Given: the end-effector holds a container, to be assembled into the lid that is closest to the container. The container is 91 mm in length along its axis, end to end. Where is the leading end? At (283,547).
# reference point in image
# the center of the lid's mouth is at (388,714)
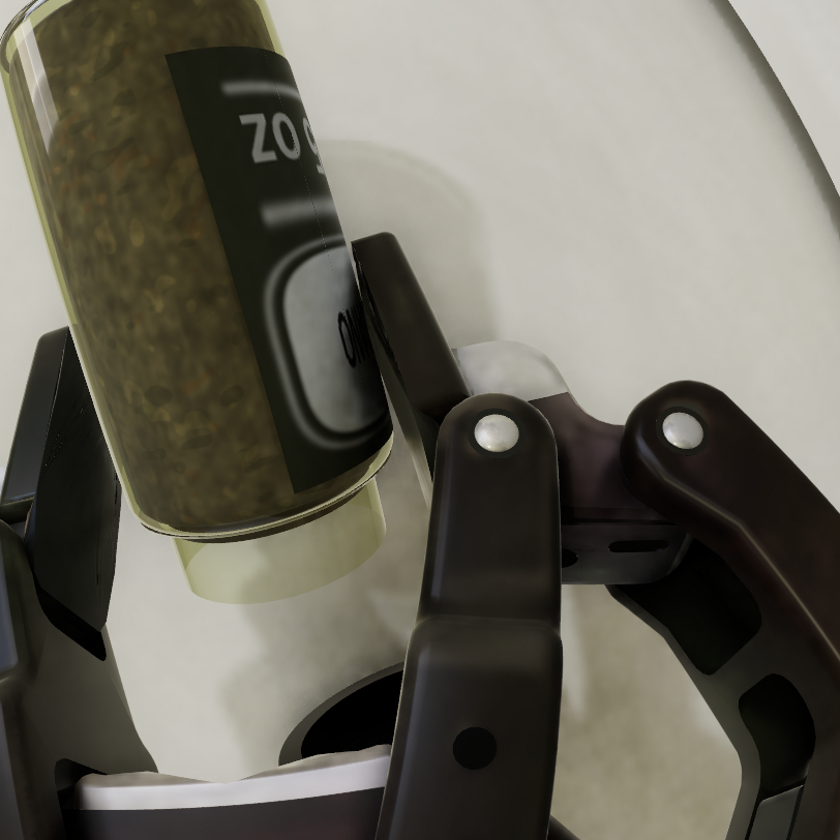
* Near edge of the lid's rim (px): (410,757)
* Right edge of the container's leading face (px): (381,516)
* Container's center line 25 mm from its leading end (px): (242,406)
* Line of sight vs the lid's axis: 63 degrees

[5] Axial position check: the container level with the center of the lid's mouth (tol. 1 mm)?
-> No
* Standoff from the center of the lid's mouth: 37.8 mm
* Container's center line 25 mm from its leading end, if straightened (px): (220,412)
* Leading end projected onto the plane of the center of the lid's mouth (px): (370,731)
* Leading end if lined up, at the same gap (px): (305,534)

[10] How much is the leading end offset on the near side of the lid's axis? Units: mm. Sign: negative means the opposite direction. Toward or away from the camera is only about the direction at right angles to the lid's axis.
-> +3.1

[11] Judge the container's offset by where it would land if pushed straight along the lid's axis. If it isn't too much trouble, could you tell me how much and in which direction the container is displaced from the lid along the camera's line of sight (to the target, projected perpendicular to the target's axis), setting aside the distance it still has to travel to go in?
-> 3.1 mm toward the camera

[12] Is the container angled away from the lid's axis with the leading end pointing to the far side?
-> Yes

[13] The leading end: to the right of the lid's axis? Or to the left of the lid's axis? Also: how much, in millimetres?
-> 4.2 mm left

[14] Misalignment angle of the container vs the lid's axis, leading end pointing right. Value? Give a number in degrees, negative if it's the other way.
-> -9

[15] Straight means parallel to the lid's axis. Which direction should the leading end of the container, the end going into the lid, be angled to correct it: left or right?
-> right
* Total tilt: 18 degrees
